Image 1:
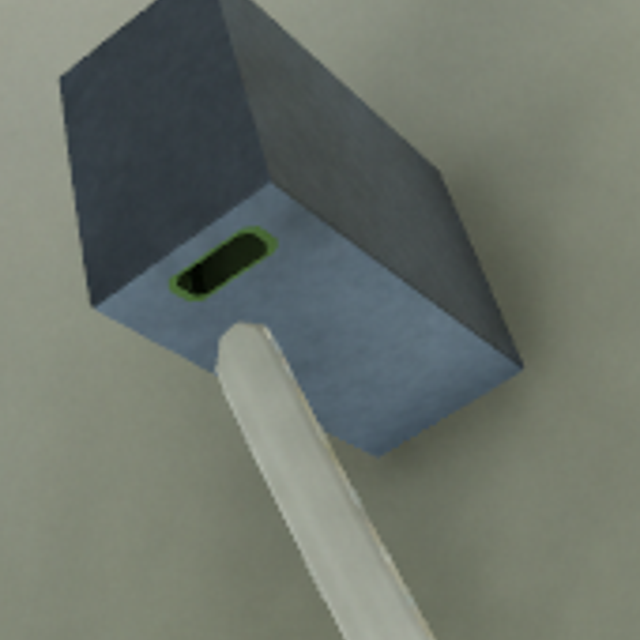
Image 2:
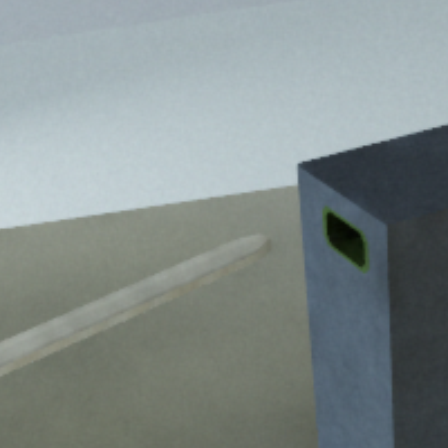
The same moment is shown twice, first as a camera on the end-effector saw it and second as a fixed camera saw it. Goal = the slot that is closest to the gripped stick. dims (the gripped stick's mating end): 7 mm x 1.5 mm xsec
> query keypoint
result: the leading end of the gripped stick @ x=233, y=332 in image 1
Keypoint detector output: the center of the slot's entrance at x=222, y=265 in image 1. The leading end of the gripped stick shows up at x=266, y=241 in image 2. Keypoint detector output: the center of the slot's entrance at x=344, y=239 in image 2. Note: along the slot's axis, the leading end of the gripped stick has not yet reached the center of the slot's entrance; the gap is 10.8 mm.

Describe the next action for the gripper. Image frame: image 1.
Tilt the gripped stick's tail end 9° left, pivoting on its leading end. Roll it 8° clockwise, as seen from its tail end. Move the gripped stick 3.2 mm away from the camera. Then slide it straight in.
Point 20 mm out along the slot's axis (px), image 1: x=265, y=430
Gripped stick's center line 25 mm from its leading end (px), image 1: x=343, y=554
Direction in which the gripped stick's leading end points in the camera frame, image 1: [-0.46, -0.67, 0.59]
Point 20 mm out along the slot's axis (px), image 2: x=193, y=281
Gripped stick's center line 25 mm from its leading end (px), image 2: x=77, y=324
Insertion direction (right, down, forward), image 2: [0.93, -0.28, 0.22]
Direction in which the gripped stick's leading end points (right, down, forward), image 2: [0.86, -0.41, 0.29]
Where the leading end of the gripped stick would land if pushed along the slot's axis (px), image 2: x=348, y=218
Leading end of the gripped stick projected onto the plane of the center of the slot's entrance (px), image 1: x=211, y=246
